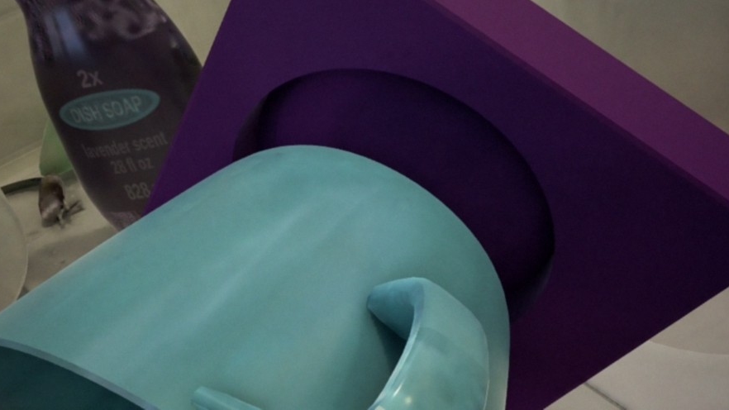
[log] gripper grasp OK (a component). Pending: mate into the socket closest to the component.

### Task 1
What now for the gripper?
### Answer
Swing the component's rear end 3 degrees to the right and 9 degrees toward the viewer, pivoting on its leading end. Shift the component 3.3 mm away from the viewer. Then guide it straight in.
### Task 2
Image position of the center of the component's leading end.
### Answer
[364, 260]
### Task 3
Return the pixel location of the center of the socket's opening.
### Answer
[382, 221]
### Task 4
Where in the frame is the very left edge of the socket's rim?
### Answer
[235, 138]
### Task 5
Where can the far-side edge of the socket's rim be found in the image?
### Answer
[330, 313]
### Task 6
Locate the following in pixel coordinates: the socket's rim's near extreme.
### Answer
[452, 95]
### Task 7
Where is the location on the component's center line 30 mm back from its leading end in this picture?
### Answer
[293, 369]
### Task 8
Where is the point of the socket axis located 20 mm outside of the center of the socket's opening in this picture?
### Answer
[350, 277]
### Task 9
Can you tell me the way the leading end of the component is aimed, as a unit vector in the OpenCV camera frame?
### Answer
[0.48, -0.63, 0.61]
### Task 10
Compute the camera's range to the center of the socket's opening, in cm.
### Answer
18.1 cm
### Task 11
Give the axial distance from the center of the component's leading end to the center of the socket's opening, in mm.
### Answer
16.6 mm
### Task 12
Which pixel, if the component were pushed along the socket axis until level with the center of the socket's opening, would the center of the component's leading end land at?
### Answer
[390, 214]
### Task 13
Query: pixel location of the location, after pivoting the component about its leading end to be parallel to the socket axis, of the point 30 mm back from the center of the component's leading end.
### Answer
[306, 363]
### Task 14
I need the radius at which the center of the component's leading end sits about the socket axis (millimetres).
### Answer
3.4 mm
